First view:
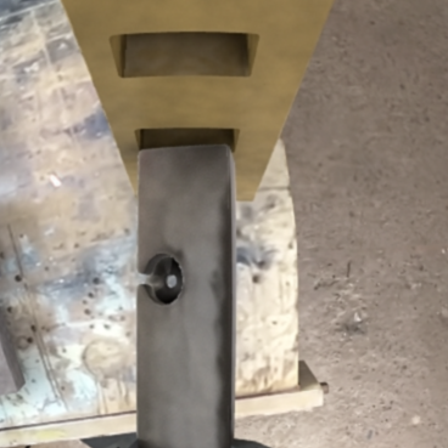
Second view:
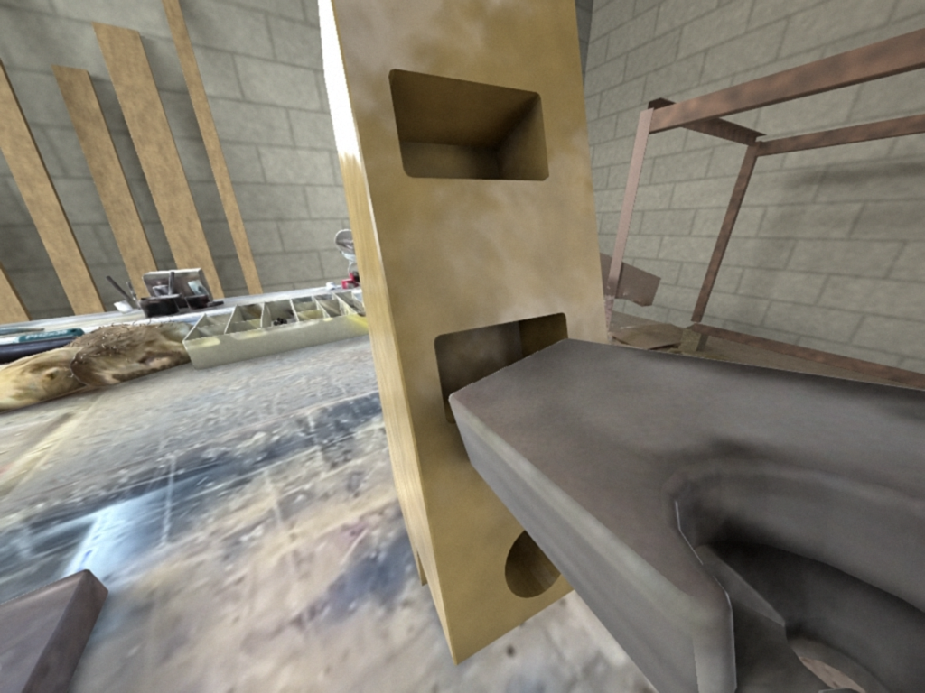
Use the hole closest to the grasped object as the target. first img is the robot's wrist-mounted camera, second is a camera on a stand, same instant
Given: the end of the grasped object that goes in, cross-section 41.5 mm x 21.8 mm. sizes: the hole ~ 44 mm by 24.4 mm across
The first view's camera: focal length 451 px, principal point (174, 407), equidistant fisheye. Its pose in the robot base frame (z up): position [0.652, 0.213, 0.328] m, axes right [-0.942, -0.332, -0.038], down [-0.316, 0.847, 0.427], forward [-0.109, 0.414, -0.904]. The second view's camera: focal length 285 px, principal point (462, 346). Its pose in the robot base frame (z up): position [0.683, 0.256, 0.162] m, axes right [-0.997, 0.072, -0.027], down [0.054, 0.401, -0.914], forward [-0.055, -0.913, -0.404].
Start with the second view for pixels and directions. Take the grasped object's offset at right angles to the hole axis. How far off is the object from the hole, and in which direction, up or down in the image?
9 mm down
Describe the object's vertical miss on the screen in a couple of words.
Too far down
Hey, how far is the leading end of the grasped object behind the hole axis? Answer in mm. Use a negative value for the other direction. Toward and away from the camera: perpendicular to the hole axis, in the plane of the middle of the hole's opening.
+4
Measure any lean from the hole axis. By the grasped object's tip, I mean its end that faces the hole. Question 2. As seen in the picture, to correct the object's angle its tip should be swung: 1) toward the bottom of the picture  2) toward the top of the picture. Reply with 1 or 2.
1
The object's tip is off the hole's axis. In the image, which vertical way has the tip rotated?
Up
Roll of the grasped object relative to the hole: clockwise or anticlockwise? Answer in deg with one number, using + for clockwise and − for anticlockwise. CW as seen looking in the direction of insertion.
-12
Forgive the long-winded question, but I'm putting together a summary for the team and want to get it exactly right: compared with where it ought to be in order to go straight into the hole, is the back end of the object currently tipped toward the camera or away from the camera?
Away
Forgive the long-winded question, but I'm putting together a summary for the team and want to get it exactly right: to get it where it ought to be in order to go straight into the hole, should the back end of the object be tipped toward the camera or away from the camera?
Toward
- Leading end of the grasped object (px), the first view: (186, 152)
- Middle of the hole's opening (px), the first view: (187, 140)
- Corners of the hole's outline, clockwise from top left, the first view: (133, 129), (240, 128), (235, 152), (139, 153)
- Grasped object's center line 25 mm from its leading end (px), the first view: (187, 202)
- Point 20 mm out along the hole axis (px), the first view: (187, 180)
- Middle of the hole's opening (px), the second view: (510, 364)
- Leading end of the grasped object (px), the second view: (516, 397)
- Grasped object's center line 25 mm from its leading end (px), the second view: (584, 430)
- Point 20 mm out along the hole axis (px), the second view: (558, 373)
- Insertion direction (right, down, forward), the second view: [-0.38, -0.05, 0.92]
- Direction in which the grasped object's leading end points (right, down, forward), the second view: [-0.39, -0.12, 0.91]
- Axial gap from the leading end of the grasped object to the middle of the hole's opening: 1 mm
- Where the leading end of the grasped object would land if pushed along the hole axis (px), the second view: (514, 396)
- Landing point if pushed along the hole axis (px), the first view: (186, 149)
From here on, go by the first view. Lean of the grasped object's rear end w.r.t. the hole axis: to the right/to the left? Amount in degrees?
0°
